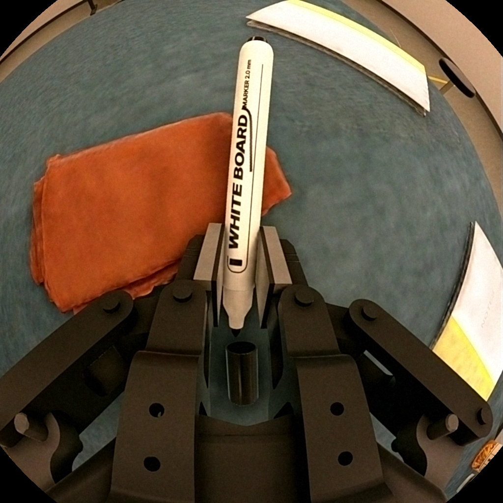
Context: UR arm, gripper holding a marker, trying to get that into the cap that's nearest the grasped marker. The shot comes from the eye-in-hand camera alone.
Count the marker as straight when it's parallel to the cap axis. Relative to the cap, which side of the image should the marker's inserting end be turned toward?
Right
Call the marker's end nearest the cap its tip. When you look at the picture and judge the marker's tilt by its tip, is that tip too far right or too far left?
The tip is too far left.
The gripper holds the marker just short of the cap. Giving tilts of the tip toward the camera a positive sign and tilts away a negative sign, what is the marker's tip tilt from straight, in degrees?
-10.4°
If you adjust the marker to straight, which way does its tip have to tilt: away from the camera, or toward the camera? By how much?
Toward the camera, 10.4 degrees
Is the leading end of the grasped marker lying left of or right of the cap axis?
left
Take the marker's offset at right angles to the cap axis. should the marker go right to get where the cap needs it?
yes
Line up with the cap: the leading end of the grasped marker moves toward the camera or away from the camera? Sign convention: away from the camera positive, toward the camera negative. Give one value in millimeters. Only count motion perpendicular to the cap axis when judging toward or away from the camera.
-2.2
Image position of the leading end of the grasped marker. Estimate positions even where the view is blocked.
(235, 336)
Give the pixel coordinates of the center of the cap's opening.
(241, 347)
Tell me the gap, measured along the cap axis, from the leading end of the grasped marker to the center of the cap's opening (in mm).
5.1 mm
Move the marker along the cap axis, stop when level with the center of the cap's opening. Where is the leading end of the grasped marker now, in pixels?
(236, 345)
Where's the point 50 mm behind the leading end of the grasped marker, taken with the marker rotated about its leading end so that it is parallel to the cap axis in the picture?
(232, 229)
